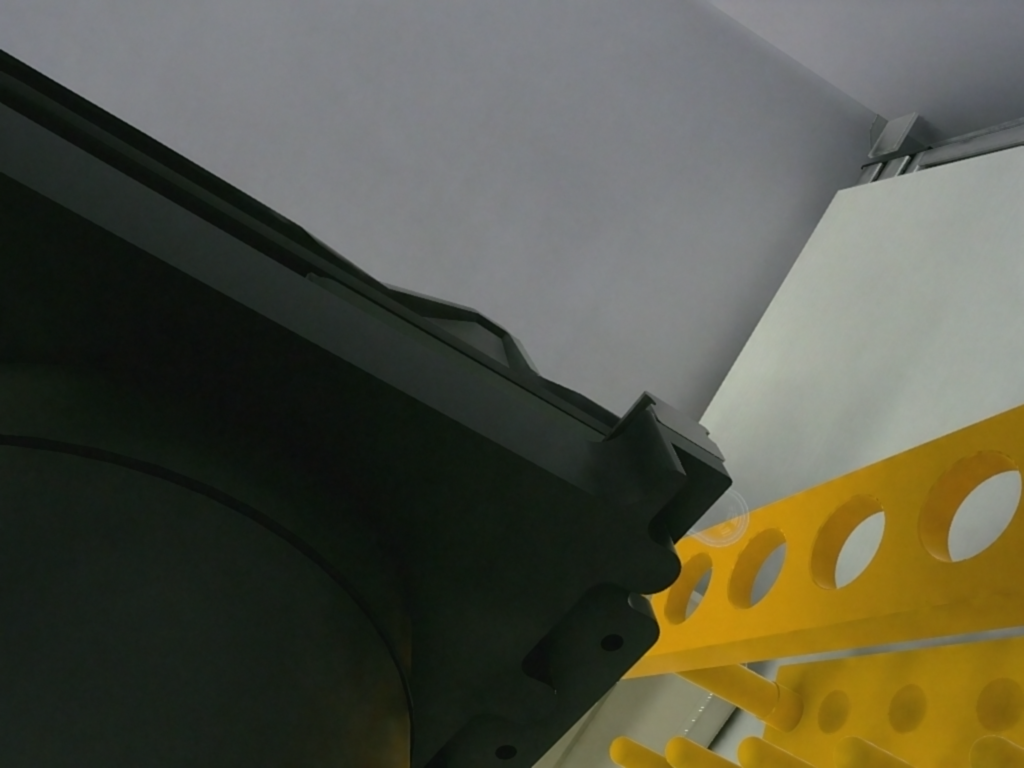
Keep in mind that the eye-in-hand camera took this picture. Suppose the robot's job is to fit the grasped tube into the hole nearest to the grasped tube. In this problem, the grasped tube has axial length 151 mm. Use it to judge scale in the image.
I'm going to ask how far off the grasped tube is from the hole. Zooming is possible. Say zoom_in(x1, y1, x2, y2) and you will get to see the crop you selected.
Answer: zoom_in(680, 450, 890, 660)
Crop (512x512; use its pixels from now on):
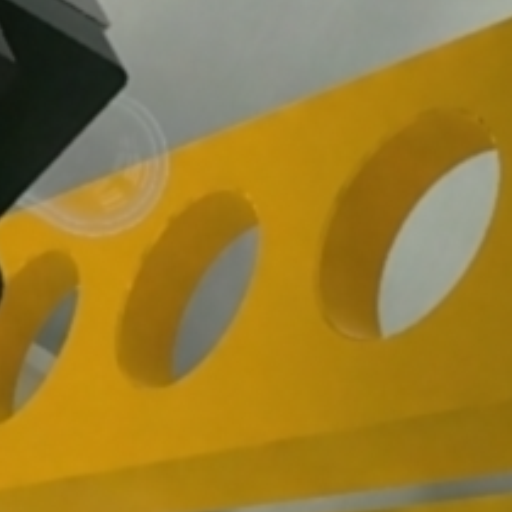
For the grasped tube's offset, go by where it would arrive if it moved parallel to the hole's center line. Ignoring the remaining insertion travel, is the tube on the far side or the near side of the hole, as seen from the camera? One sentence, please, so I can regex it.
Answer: It is on the near side.
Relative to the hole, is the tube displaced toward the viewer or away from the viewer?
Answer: Toward the viewer
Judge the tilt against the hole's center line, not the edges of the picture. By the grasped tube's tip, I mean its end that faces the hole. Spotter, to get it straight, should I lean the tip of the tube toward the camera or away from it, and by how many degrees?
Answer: Toward the camera, 12°
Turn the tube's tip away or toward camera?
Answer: toward
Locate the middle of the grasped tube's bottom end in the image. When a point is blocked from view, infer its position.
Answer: [144, 189]
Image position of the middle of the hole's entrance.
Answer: [184, 286]
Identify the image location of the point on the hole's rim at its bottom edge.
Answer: [131, 381]
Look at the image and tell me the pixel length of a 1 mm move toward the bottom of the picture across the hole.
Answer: 9.8
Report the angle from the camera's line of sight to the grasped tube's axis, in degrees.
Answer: 52°
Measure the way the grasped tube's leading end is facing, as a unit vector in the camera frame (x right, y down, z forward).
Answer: [0.81, 0.47, 0.34]
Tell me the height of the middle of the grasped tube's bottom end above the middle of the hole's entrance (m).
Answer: 0.0098 m
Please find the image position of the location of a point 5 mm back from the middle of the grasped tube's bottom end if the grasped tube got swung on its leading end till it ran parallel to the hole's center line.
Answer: [103, 166]
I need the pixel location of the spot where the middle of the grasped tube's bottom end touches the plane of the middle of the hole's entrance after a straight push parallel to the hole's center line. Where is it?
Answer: [223, 235]
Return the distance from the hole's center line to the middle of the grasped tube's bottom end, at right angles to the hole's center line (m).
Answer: 0.0067 m
